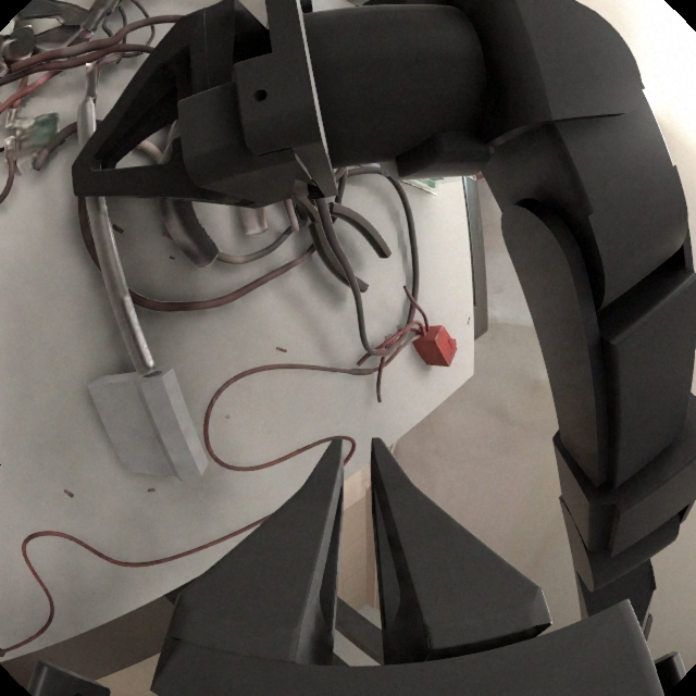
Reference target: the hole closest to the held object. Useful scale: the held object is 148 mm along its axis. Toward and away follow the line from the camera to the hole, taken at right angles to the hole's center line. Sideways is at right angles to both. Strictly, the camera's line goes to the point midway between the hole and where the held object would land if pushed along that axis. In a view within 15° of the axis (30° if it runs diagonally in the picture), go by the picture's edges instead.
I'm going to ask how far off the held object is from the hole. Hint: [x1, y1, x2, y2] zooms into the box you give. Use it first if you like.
[80, 280, 200, 400]
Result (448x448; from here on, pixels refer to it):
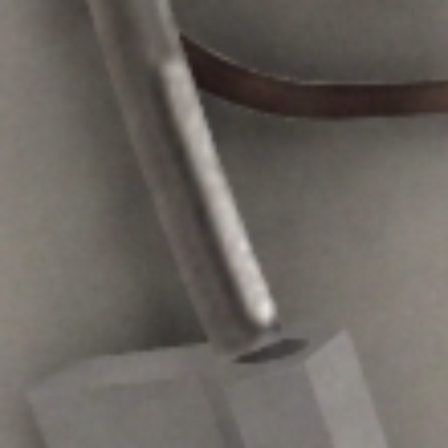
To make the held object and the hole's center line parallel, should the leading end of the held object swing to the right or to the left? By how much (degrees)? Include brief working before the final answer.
Leading end at (253, 357)
30 mm back along its center line: (159, 106)
If it were straight, that would be at (177, 100)
The difference has a component of 18.8 px to the left
At about 8.8 px/mm, that's 18.8 / 8.8 = 2.1 mm
Its tail end leans asin(2.1 / 30) = 4° that way, so its leading end points to the right
=> 4 degrees left
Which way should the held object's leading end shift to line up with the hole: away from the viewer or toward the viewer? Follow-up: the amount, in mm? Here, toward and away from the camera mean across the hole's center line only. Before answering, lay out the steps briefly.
Leading end at (253, 357), hole at (269, 350)
Gap along the axis ≈ 1.6 mm
Pushed straight in, it lands at (258, 370)
Its miss has a component of 14.4 px toward the viewer
Scale that way ≈ 2.34 px/mm
Offset = 14.4 / 2.34 = 6.2 mm
=> 6.2 mm away
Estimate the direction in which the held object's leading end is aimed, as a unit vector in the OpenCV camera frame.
[0.21, 0.92, 0.34]
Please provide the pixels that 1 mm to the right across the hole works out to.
8.1
